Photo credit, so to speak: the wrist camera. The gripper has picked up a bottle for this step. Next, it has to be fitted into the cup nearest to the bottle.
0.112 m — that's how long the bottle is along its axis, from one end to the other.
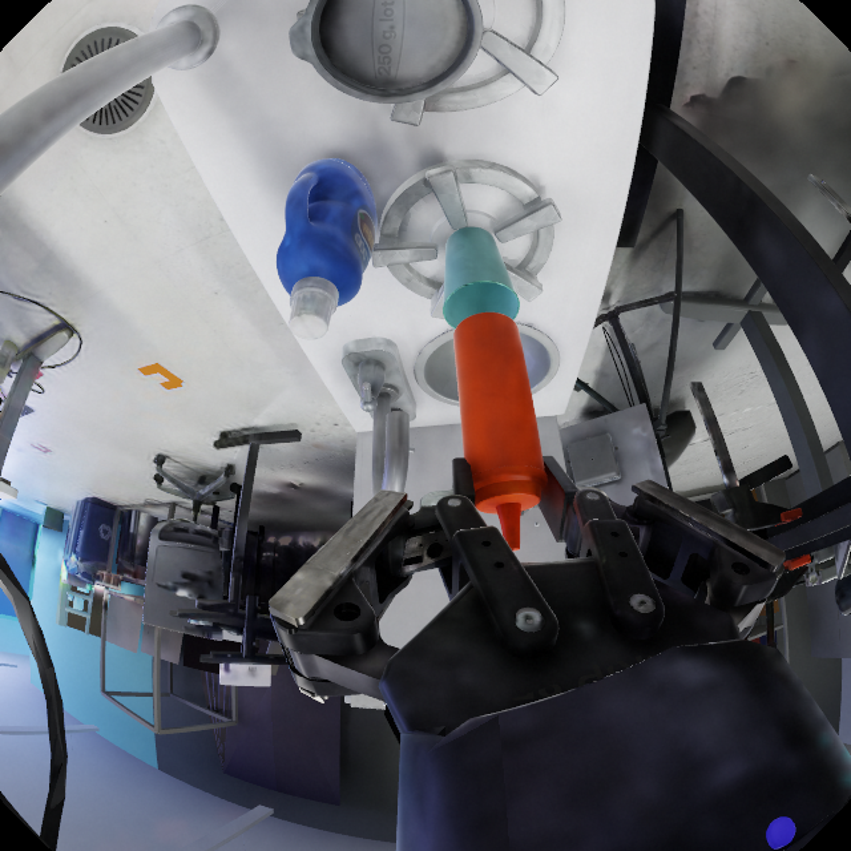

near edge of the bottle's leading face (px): [482, 311]
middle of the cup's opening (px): [481, 309]
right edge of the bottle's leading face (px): [518, 330]

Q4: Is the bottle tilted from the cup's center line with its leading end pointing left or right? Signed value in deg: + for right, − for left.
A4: 0
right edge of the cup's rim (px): [518, 304]
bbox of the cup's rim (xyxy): [444, 282, 518, 333]
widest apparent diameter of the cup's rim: 74 px
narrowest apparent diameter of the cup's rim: 50 px

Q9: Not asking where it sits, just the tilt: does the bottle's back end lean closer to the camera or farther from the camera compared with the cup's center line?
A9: closer
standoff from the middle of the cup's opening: 36.5 mm
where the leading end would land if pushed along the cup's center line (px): [478, 287]

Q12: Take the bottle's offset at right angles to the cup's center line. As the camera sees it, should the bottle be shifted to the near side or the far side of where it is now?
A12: the far side
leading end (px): [485, 334]
